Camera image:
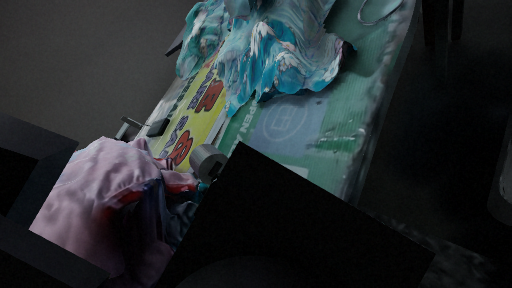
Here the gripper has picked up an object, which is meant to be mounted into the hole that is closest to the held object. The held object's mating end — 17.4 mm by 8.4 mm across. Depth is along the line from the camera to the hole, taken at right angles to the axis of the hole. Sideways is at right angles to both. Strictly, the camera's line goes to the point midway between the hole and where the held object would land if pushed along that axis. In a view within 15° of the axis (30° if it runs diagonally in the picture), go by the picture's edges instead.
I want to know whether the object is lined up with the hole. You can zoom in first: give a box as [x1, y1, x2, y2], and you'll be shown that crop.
[170, 130, 270, 230]
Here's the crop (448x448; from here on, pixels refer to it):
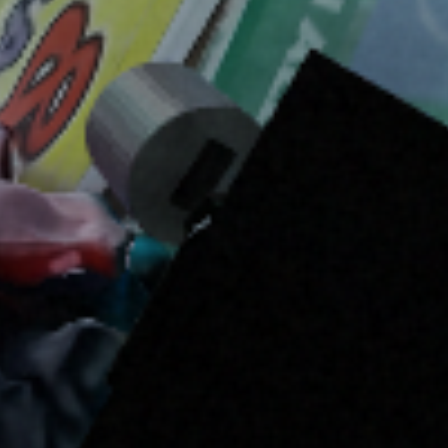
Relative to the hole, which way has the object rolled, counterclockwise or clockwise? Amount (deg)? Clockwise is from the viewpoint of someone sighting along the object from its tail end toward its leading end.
3.1° counterclockwise
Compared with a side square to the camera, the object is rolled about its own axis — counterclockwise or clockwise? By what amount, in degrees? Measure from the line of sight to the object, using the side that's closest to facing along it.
22.9° counterclockwise
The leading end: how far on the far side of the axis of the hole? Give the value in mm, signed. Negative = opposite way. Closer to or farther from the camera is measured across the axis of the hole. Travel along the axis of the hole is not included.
5.8
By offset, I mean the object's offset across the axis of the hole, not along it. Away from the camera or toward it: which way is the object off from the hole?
away
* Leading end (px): (203, 214)
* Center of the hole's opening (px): (203, 176)
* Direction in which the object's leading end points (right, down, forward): [-0.56, -0.31, 0.77]
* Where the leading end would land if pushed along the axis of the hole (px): (197, 208)
